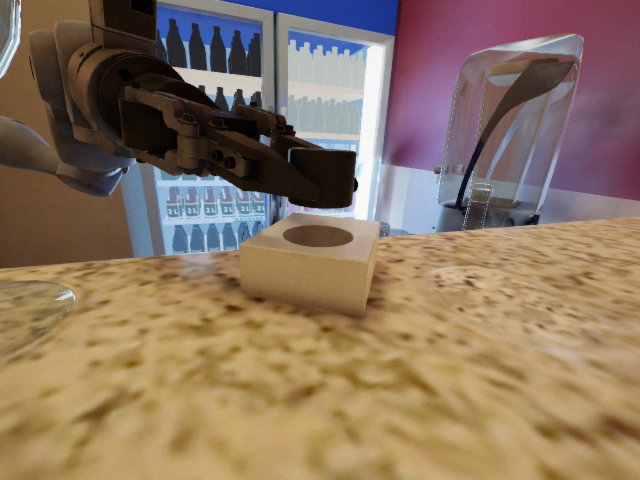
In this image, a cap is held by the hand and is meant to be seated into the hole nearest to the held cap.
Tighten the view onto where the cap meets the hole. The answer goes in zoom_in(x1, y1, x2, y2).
zoom_in(250, 110, 410, 270)
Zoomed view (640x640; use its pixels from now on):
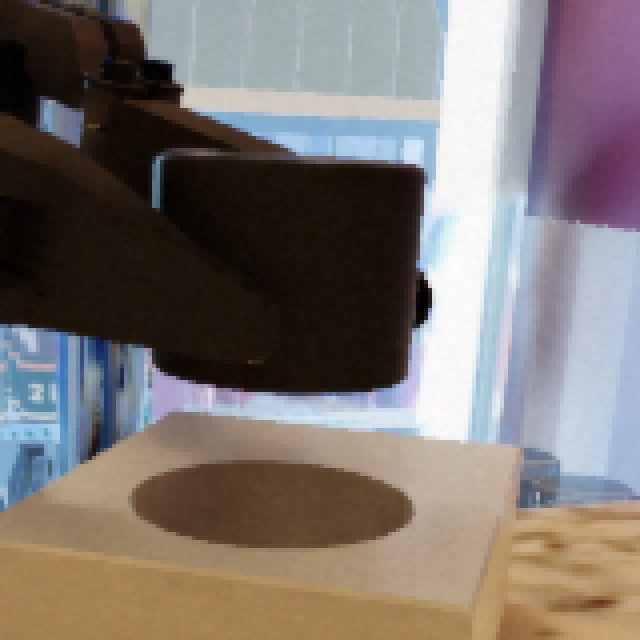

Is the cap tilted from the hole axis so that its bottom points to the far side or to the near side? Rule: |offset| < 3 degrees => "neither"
neither
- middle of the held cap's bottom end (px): [280, 365]
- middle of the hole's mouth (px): [272, 499]
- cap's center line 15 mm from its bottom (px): [287, 238]
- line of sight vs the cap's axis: 78 degrees
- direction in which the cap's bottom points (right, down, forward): [-0.05, 0.94, 0.33]
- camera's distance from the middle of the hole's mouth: 14.1 cm
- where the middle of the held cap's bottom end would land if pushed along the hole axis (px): [274, 498]
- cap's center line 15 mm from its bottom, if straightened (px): [285, 237]
